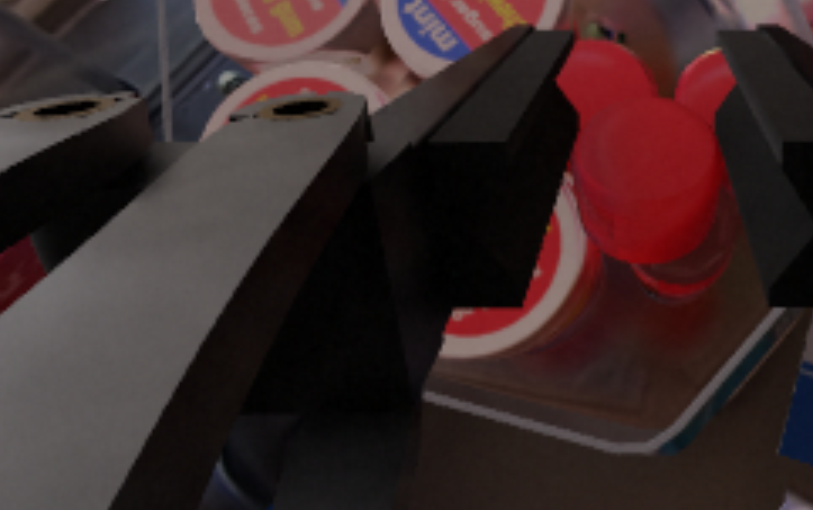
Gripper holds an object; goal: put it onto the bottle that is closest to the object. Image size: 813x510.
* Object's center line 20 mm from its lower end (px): (646, 142)
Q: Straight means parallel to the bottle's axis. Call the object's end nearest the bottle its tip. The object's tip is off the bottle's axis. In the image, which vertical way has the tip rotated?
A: Down
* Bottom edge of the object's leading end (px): (646, 265)
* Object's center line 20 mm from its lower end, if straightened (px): (645, 180)
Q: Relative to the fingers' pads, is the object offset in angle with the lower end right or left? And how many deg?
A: 0°
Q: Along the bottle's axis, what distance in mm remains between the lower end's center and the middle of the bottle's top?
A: Unclear from nearly end-on: about 0 to 10 mm. A look from the side would help.
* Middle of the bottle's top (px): (683, 216)
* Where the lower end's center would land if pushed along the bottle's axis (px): (647, 210)
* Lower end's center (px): (647, 204)
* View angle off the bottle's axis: 11°
